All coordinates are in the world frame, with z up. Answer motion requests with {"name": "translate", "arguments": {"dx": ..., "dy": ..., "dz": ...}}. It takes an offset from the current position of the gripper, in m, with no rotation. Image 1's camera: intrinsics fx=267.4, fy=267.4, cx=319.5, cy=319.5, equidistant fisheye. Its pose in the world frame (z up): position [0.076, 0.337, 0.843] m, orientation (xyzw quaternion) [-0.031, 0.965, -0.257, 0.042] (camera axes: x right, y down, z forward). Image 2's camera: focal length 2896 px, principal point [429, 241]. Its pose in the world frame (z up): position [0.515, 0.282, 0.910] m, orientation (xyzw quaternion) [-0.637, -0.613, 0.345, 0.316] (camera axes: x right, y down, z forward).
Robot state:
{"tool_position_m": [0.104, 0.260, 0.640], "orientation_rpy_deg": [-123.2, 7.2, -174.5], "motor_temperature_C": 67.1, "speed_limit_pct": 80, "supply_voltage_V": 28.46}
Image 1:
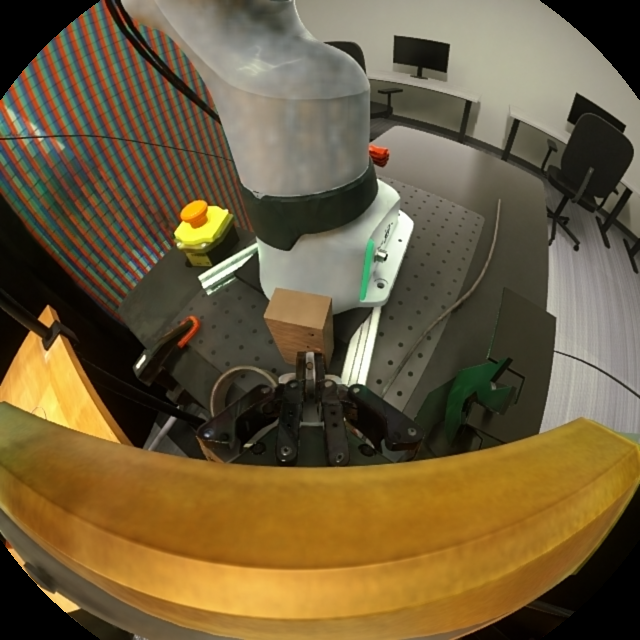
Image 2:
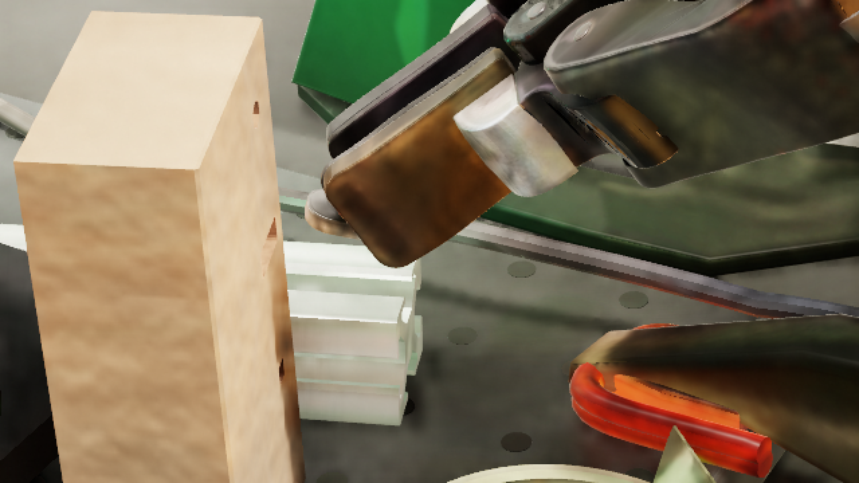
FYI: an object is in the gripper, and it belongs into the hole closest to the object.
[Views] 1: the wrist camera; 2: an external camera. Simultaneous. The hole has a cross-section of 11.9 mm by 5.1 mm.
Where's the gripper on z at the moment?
0.640 m
